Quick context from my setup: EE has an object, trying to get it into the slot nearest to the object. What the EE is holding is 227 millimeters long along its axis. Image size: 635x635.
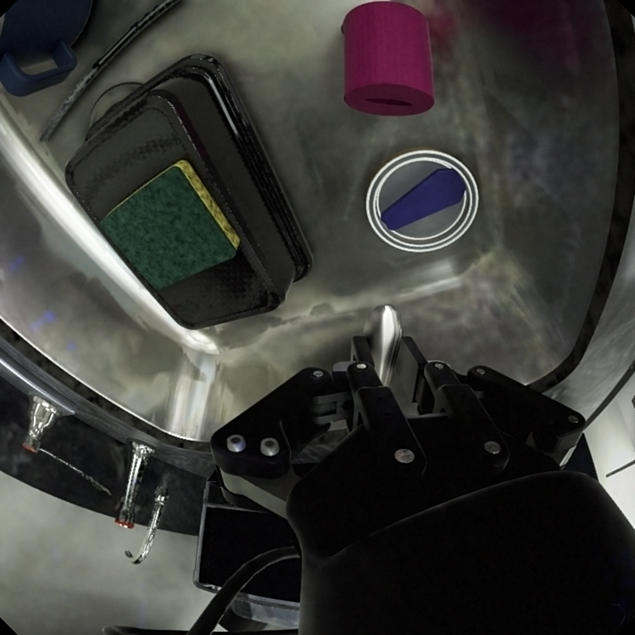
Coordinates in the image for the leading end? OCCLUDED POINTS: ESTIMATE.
(386, 304)

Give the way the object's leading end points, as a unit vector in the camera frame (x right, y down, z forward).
[0.04, -0.95, -0.30]

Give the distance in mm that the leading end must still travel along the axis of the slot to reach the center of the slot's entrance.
107.0 mm

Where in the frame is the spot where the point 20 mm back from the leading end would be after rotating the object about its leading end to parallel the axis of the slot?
(383, 339)

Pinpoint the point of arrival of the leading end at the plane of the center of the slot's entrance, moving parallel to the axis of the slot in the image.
(393, 105)

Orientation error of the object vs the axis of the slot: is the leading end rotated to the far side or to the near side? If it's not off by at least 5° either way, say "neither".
neither

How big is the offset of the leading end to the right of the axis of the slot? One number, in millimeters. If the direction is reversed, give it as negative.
2.2

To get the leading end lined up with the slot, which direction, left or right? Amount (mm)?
2.2 mm left

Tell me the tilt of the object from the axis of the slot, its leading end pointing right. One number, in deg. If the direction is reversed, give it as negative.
1

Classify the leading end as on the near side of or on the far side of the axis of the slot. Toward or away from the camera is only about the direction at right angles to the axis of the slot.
far side

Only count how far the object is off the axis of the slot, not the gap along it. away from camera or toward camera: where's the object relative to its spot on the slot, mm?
away from camera, 5.0 mm
